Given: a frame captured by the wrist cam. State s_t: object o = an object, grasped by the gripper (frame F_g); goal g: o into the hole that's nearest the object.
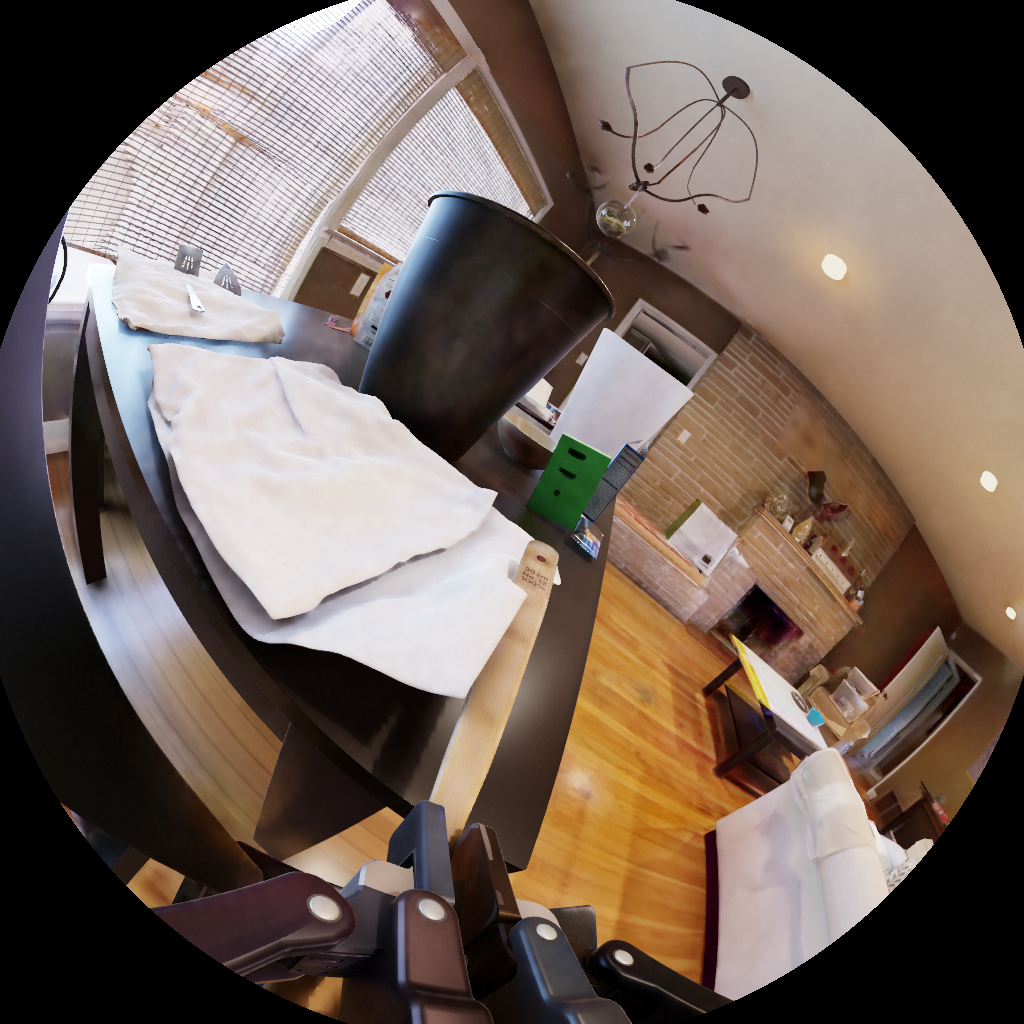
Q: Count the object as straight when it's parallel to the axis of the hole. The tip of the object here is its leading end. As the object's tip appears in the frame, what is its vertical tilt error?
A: Tip tilted up
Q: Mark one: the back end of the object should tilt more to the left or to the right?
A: right
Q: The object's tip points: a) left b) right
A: b
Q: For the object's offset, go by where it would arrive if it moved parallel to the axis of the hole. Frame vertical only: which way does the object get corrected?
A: Toward the top
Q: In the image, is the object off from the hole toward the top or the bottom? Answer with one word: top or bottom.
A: bottom
